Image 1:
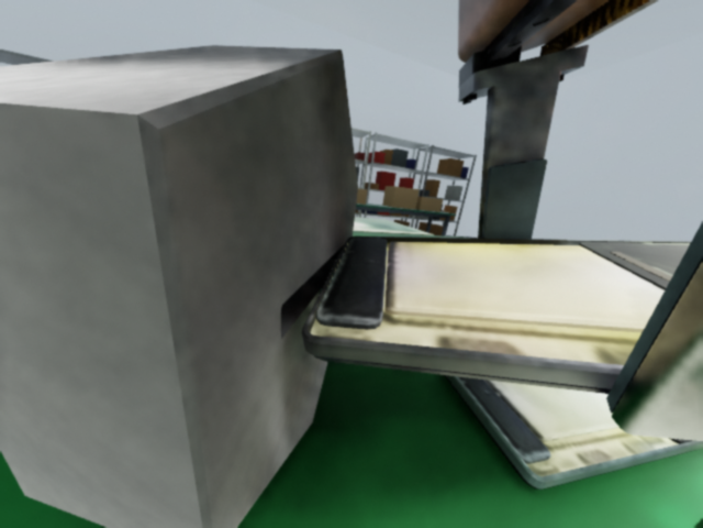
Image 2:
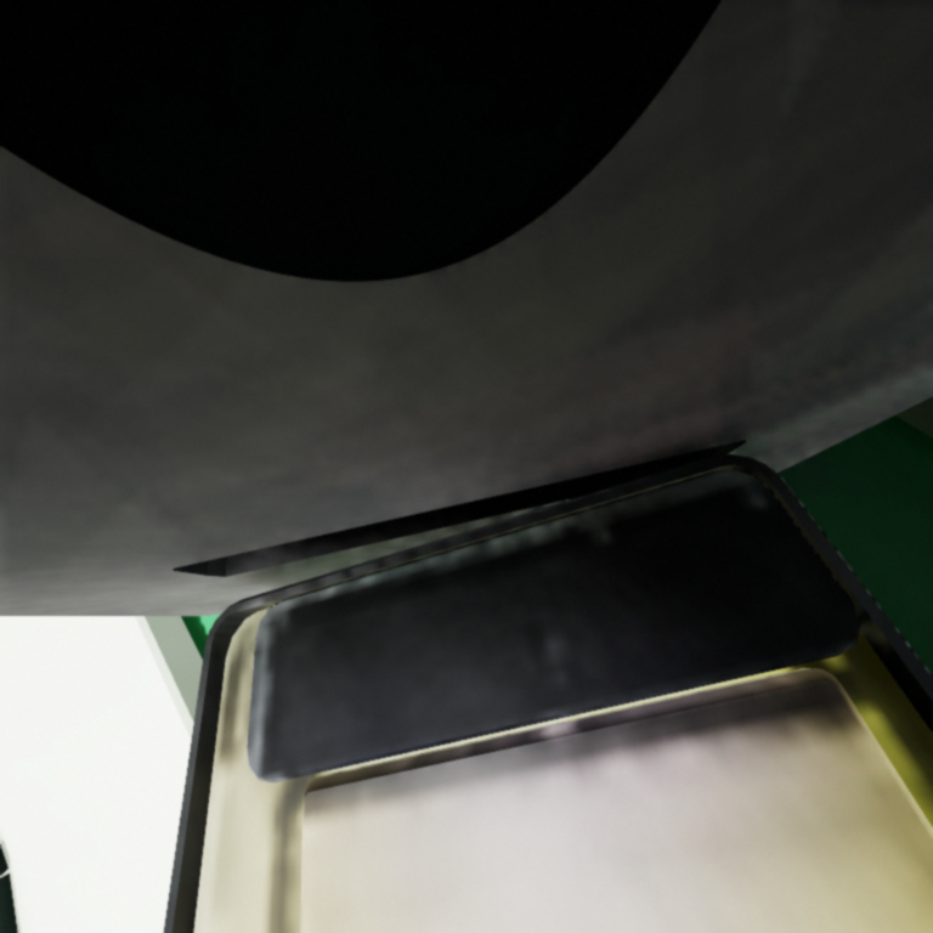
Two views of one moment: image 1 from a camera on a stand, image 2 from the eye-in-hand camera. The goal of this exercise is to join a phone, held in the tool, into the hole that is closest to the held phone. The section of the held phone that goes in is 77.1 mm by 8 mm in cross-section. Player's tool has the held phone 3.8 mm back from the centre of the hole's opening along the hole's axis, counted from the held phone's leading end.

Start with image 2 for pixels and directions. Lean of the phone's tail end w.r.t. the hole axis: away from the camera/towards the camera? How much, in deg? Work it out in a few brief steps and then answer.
Leading end at (462, 540)
30 mm back along its center line: (523, 824)
If it were straight, that would be at (519, 809)
The difference has a component of 19.3 px towards the camera
At about 5.0 px/mm, that's 19.3 / 5.0 = 3.9 mm
Its tail end leans asin(3.9 / 30) = 7° that way, so its leading end points away from the camera
Answer: 7° towards
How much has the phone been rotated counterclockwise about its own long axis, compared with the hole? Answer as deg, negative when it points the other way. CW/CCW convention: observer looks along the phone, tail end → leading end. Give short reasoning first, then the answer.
Across its leading end, its midline runs from (238, 608) to (732, 459)
Matched to the hole, that would run from (201, 601) to (709, 483)
So it's rolled about 11° counterclockwise
Answer: 11
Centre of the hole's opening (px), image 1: (324, 273)
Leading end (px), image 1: (332, 276)
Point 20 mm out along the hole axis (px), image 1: (370, 281)
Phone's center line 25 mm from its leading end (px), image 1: (392, 279)
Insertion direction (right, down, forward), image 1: [-0.98, -0.16, 0.13]
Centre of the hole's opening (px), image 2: (469, 512)
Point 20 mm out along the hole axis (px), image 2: (503, 664)
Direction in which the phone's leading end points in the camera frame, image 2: [-0.21, -0.84, 0.50]
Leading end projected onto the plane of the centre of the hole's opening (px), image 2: (457, 515)
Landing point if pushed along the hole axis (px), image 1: (323, 274)
